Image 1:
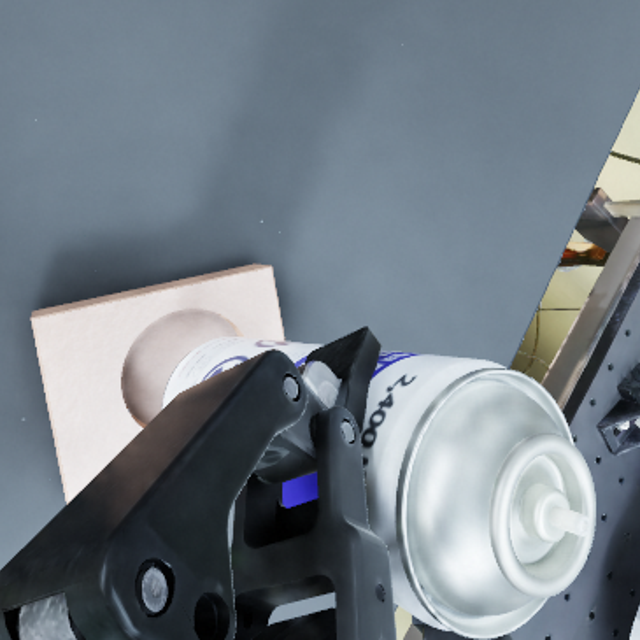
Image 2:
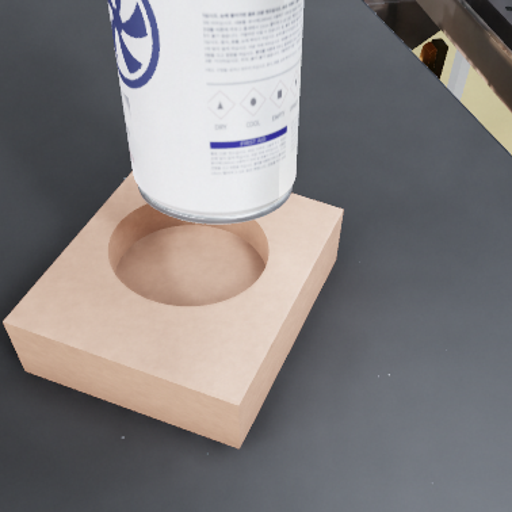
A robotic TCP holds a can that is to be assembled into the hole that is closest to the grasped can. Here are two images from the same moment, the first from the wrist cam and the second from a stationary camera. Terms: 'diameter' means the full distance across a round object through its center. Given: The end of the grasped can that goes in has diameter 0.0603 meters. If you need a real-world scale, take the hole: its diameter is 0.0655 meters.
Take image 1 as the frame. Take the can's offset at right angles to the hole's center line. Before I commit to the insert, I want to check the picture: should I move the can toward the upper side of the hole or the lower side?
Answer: Move it toward the upper side in the picture.
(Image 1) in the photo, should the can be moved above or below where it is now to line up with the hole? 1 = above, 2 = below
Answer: 1
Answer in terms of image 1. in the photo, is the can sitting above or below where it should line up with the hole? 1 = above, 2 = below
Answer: 2
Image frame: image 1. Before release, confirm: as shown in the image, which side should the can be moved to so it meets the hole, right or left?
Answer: Left
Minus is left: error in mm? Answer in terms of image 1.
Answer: 9.5 mm
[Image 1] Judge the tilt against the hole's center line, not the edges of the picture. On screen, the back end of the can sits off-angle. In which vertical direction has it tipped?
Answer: Up
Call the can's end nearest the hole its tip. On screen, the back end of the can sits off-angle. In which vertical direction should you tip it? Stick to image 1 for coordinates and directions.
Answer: Down
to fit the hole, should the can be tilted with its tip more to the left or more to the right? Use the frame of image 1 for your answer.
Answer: right
